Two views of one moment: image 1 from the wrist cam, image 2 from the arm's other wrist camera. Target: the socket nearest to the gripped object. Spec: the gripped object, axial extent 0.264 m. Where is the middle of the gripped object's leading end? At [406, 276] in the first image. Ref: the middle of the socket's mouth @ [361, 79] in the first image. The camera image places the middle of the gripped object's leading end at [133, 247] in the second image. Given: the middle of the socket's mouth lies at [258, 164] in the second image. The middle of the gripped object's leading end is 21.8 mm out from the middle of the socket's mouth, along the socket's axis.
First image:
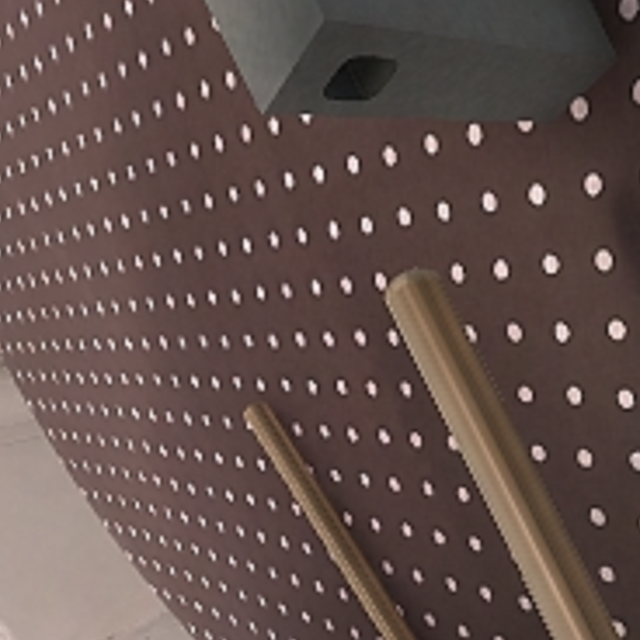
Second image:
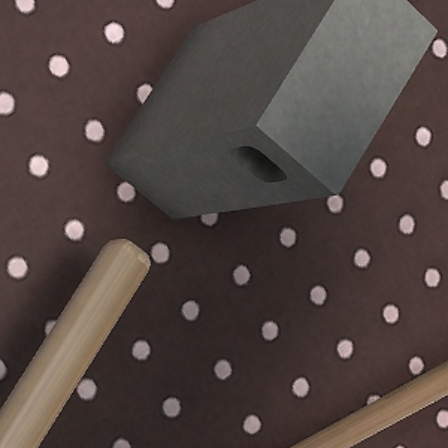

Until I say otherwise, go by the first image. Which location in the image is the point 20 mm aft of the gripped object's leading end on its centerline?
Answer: [475, 414]
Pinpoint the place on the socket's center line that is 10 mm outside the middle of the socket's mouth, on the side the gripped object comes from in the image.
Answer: [397, 153]
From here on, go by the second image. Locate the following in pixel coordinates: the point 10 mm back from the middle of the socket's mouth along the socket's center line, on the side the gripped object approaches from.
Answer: [224, 218]
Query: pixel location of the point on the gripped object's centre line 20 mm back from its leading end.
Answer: [60, 363]
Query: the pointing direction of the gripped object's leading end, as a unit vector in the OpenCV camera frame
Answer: [0.51, -0.84, 0.20]
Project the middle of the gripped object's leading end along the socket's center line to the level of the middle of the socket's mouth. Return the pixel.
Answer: [210, 126]
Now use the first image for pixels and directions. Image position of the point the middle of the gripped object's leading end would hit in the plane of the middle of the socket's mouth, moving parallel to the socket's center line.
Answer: [332, 125]
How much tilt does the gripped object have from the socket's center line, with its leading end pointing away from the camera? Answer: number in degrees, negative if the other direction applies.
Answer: 0
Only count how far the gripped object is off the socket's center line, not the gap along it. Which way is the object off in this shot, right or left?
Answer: It's off to the left.
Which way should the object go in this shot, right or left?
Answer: It should go right.
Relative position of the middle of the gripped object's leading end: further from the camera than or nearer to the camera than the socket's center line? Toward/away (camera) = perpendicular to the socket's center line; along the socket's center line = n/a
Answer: further
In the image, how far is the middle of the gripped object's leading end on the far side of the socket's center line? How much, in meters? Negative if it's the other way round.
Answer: 0.0073
